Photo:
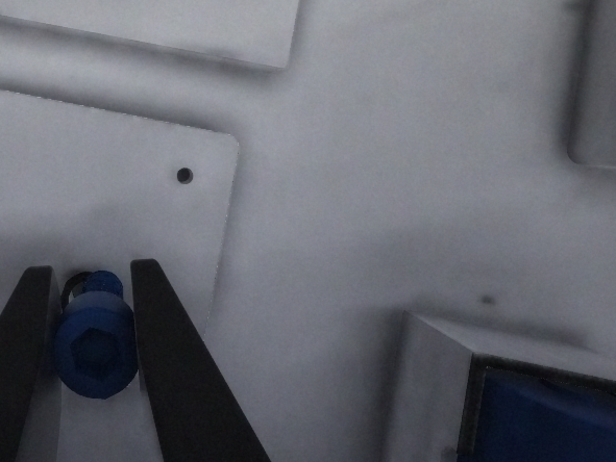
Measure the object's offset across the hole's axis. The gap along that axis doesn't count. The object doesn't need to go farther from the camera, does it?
Yes, it does.
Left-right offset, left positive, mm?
-2.4 mm
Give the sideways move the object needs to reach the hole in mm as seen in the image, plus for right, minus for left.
-2.4 mm
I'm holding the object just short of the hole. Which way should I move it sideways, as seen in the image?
Left.
